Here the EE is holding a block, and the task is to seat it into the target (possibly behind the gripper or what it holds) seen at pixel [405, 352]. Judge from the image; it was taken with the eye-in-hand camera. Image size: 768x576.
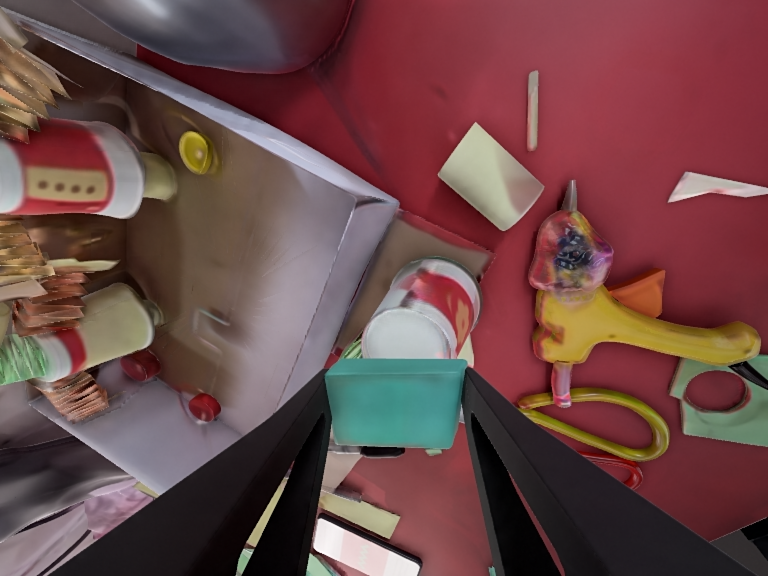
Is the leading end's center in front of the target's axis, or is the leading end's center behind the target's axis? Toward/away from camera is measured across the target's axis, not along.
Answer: In front
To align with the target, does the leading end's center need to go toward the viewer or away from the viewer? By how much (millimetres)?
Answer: Away, 13.4 mm
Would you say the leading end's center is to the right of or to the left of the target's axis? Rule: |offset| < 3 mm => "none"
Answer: Right
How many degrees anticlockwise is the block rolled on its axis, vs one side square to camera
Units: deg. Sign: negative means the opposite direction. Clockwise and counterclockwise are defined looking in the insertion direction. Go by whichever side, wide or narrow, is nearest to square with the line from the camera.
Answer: -0.7
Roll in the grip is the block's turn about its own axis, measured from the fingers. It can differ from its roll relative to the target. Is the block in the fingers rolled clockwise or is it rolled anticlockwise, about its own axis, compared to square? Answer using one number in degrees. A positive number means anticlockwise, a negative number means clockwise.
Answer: -0.9
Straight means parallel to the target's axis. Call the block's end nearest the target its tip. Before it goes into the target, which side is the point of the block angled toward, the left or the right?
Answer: It's angled toward the left.
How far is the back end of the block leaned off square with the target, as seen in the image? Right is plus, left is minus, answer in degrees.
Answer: 15.8°
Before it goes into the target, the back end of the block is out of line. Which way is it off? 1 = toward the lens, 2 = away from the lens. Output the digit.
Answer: 2
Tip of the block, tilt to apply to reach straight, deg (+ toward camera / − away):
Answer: -4.8°
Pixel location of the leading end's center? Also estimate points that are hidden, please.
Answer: (401, 396)
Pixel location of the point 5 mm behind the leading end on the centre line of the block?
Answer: (401, 408)
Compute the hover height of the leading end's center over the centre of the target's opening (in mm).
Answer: 47.5 mm
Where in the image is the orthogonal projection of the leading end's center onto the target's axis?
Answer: (380, 415)
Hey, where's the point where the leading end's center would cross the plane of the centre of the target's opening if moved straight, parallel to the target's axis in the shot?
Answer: (421, 336)
